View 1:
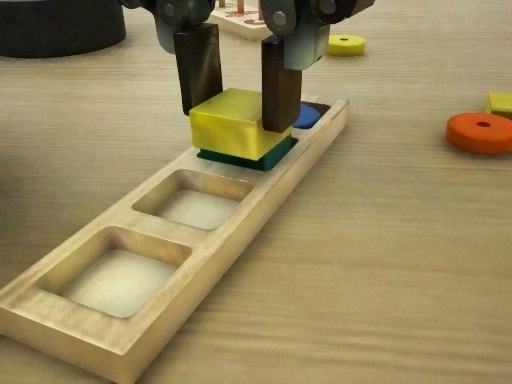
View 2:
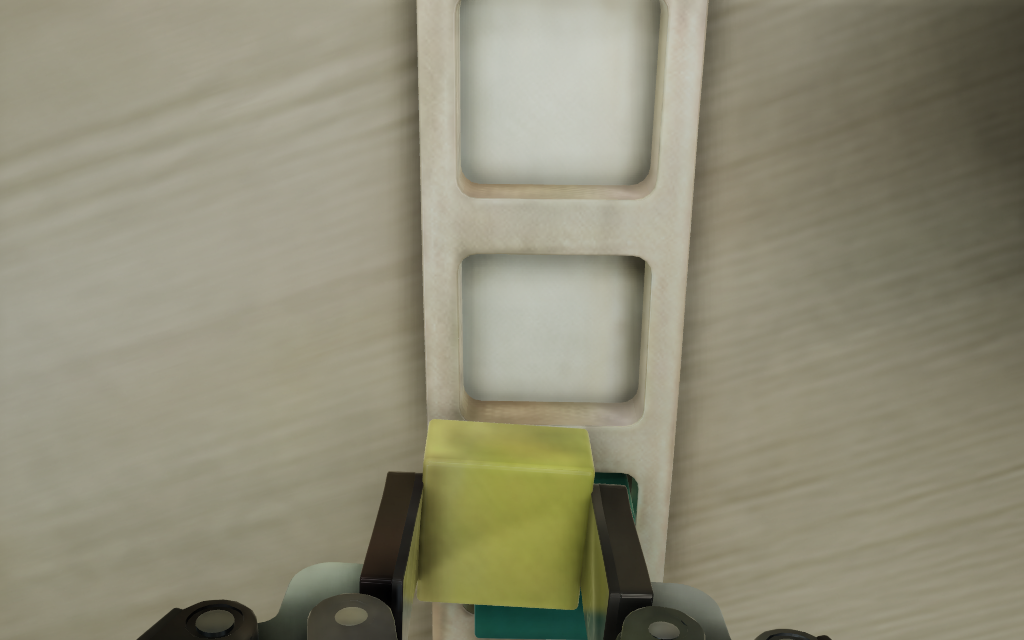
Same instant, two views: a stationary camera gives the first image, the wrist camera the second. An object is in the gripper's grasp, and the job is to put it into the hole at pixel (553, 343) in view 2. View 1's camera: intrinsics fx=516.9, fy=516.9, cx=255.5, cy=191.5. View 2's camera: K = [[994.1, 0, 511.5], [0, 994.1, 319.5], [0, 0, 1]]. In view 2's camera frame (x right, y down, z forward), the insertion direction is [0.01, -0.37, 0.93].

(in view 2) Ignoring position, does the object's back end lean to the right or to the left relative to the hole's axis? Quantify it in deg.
right, 1.0°
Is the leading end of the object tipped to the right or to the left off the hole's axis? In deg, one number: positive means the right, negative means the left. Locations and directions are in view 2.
-1.0
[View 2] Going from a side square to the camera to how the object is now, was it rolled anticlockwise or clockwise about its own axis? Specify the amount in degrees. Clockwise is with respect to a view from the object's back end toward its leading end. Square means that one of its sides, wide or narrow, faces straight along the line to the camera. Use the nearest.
clockwise, 4.4°
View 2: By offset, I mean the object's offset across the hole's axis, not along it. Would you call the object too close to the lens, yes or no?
No
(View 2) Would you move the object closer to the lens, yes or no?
Yes
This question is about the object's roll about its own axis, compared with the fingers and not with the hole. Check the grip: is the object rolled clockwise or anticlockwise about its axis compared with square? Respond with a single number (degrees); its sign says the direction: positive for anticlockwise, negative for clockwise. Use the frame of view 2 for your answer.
-0.5
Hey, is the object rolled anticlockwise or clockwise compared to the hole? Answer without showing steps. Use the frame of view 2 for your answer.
clockwise
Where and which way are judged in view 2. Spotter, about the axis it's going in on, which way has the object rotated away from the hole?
Clockwise
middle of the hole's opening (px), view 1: (194,195)
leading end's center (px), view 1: (243,140)
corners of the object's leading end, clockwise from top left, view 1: (191,147), (231,121), (293,132), (257,162)
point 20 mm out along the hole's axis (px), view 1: (190,152)
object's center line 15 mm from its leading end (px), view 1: (241,107)
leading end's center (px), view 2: (503,491)
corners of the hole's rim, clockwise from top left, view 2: (456,253), (654,256), (642,427), (458,425)
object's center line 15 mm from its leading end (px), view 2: (503,533)
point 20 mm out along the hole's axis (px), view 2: (556,385)
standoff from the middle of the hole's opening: 16.1 mm
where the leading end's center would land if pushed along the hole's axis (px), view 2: (504,451)
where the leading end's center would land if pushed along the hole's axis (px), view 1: (244,172)
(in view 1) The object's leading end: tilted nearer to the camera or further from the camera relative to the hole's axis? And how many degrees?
nearer, 0.8°
